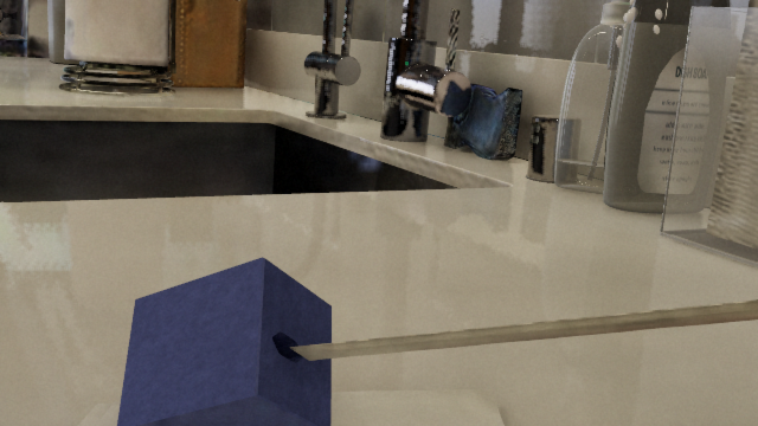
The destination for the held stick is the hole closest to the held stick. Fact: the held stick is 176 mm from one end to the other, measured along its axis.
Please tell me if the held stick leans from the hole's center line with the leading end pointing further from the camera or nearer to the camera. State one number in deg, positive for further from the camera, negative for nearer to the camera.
2
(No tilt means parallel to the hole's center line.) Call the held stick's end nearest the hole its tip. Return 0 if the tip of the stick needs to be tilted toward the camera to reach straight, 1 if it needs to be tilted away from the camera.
0
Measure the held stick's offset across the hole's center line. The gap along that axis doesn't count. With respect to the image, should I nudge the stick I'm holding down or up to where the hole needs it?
up
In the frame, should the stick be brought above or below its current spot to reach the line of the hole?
Above
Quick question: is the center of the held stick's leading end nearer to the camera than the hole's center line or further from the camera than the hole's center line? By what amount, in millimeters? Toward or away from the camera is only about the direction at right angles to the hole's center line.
Further, 0.5 mm
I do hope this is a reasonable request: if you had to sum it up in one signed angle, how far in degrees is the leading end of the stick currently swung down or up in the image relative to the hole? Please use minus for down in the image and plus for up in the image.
+8°
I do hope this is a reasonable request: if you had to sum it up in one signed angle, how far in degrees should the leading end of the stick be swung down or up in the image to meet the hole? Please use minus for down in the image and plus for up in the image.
-8°
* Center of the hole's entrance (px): [288, 347]
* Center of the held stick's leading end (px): [299, 354]
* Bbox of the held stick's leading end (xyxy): [289, 347, 309, 360]
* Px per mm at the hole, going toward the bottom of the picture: 4.3
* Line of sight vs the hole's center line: 58°
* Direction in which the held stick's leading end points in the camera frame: [-0.88, 0.15, 0.45]
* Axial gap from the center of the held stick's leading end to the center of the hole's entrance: 2.3 mm
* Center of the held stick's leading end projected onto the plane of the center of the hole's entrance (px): [291, 356]
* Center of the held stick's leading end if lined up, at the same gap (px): [296, 345]
